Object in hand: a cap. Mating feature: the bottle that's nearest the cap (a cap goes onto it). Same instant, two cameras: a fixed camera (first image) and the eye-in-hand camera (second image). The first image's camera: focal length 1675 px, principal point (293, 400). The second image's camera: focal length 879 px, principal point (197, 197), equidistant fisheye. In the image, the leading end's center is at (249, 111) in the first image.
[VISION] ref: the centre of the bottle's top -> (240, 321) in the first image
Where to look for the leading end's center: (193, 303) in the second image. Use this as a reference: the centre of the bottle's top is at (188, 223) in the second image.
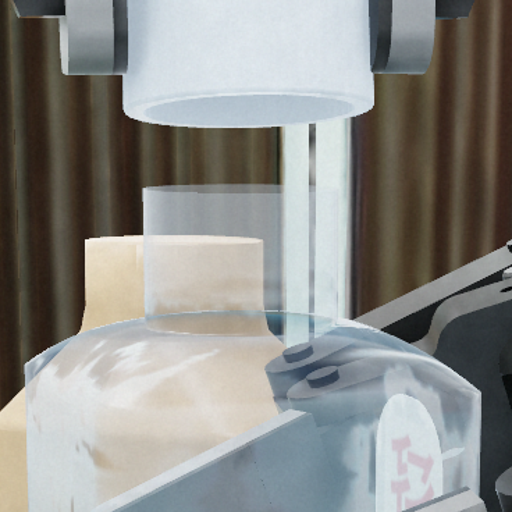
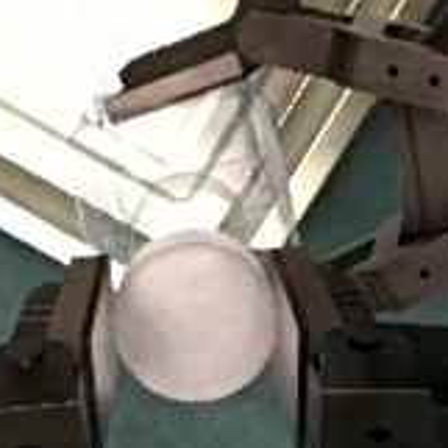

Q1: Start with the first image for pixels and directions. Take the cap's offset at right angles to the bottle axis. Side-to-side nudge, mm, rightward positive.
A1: -1.2 mm
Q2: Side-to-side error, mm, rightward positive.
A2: 1.2 mm
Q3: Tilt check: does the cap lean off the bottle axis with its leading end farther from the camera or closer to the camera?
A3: closer
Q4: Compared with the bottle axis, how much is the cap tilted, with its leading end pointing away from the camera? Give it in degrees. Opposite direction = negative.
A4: -8.0
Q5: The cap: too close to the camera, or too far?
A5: Too close
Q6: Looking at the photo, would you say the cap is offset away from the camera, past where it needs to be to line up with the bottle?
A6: No
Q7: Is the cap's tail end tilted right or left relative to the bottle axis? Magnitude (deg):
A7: left, 1.5 degrees
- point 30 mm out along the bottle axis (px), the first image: (239, 76)
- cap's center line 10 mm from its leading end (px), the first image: (246, 25)
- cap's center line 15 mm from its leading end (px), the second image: (195, 324)
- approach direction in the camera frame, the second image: [-0.04, -0.26, 0.97]
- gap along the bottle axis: 25.7 mm
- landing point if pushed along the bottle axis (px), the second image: (189, 259)
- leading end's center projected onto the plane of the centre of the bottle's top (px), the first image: (250, 329)
